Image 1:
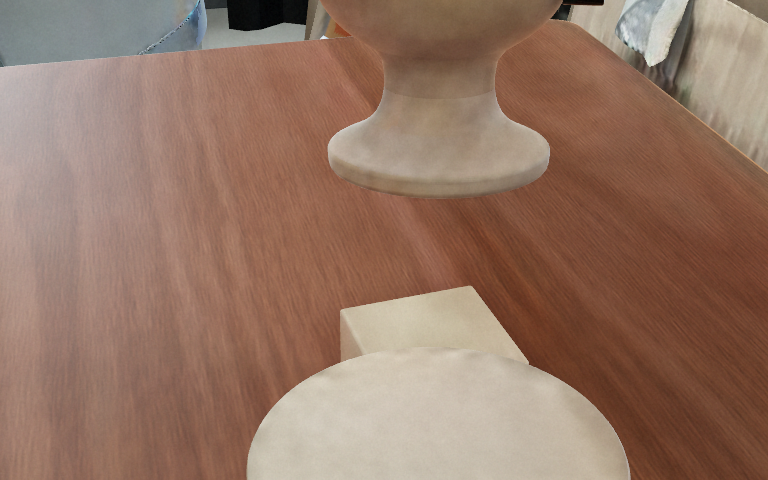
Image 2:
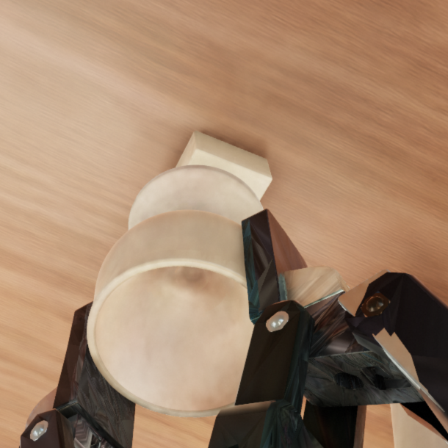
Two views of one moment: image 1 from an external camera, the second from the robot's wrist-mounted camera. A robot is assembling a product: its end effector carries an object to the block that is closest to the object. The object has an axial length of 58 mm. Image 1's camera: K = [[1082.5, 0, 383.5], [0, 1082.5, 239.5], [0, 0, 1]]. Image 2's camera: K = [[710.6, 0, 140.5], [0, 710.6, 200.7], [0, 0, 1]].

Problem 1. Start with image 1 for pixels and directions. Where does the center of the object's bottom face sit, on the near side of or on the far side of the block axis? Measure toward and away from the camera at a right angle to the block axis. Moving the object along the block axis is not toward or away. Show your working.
Image 1: leading end at [438, 163], block at [431, 333]
Image 2: leading end at [197, 225], block at [216, 197]
Let g be the gap along the axis, d the offset away from image 1's camera, and s the offset to the right in image 1
s ≈ 0.6 mm
In image 1 it looks 32.1 mm out along the axis: 0.83 g + 0.56 d = 32.1
In image 2 it looks 7.9 mm out along the axis: 0.53 g - 0.67 d - 0.52 s = 7.9
Solving: g = 30.6 mm, d = 12.0 mm
Answer: far side
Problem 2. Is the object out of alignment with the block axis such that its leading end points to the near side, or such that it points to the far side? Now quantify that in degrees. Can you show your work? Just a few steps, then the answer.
If it were straight, the object would be seen about 65° from end-on
It's seen about 72° from end-on
Its back end leans 72 - 65 = 7° to the far side, so its leading end points to the near side
Answer: near side, 7 degrees
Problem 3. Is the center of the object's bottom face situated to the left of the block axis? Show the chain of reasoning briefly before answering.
Leading end at [438, 163], block at [431, 333]
Gap along the axis ≈ 30.7 mm
Pushed straight on, it lands at [435, 300]
Its miss has a component of 3.2 px right
Scale that way ≈ 5.04 px/mm
Offset = 3.2 / 5.04 = 0.6 mm
Answer: no
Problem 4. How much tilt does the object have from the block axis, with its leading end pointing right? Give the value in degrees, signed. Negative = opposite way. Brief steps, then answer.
Leading end at [438, 163]
20 mm back along its center line: [439, 59]
If it were straight, that would be at [440, 63]
The difference has a component of 0.6 px left
At about 5.51 px/mm, that's 0.6 / 5.51 = 0.1 mm
Its back end leans asin(0.1 / 20) = 0° that way
Answer: 0
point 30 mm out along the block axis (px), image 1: [433, 195]
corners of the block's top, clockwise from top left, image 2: [196, 148], [274, 178], [235, 242], [161, 215]
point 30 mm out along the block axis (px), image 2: [222, 247]
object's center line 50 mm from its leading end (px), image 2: [185, 324]
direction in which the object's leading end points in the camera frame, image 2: [0.13, -0.45, 0.88]
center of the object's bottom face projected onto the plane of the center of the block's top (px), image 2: [194, 175]
